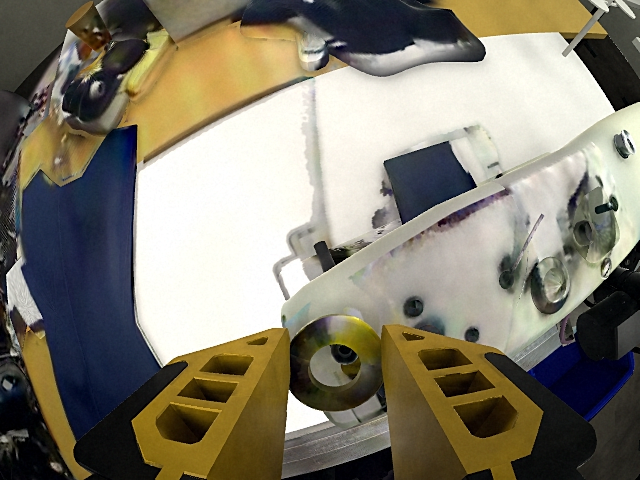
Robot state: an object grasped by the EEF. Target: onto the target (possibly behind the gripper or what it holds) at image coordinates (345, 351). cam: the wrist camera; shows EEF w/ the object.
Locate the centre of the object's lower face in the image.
[334, 363]
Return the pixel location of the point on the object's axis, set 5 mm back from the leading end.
[334, 368]
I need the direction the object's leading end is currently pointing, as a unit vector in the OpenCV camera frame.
[0.05, 0.06, 1.00]
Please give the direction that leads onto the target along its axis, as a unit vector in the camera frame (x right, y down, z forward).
[0.07, 0.14, 0.99]
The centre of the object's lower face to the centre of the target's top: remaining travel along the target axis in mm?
Unclear from nearly end-on: probably 5 to 18 mm. A side view would settle it.
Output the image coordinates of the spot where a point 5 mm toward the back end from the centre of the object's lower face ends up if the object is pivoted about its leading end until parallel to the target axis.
[333, 367]
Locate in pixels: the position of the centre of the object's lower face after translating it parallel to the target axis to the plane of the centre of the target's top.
[334, 355]
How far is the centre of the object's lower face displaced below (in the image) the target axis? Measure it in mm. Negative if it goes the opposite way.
+1.6
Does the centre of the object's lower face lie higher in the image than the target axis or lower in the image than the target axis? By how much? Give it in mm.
1.6 mm lower
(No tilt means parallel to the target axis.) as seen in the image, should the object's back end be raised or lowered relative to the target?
it should be raised.
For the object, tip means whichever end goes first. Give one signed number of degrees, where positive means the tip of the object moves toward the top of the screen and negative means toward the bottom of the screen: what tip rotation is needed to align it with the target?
-5
